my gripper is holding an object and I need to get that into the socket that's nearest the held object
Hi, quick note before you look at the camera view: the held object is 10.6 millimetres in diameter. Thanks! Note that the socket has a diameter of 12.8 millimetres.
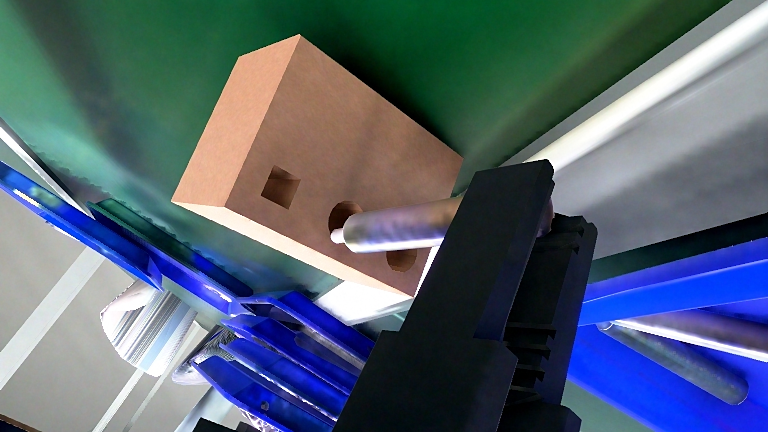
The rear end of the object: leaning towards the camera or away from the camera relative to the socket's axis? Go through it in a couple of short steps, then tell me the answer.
Leading end at (334, 236)
30 mm back along its center line: (412, 226)
If it were straight, that would be at (404, 247)
The difference has a component of 6.9 px away from the camera
At about 3.11 px/mm, that's 6.9 / 3.11 = 2.2 mm
Its rear end leans asin(2.2 / 30) = 4° that way, so its leading end points towards the camera
So: Away
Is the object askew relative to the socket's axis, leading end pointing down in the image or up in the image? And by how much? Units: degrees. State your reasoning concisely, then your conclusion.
Leading end at (334, 236)
30 mm back along its center line: (412, 226)
If it were straight, that would be at (404, 247)
The difference has a component of 21.9 px up in the image
At about 4.16 px/mm, that's 21.9 / 4.16 = 5.3 mm
Its rear end leans asin(5.3 / 30) = 10° that way, so its leading end points down in the image
So: Down, 10 degrees
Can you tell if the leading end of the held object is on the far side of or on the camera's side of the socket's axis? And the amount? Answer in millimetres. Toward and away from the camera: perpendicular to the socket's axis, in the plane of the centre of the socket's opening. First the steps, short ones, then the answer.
Leading end at (334, 236), socket at (346, 222)
Gap along the axis ≈ 2.2 mm
Pushed straight in, it lands at (329, 235)
Its miss has a component of 14.9 px towards the camera
Scale that way ≈ 2.89 px/mm
Offset = 14.9 / 2.89 = 5.2 mm
So: Camera's side, 5.2 mm
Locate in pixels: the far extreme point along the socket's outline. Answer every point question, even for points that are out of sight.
(364, 225)
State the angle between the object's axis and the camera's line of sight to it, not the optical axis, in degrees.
39 degrees
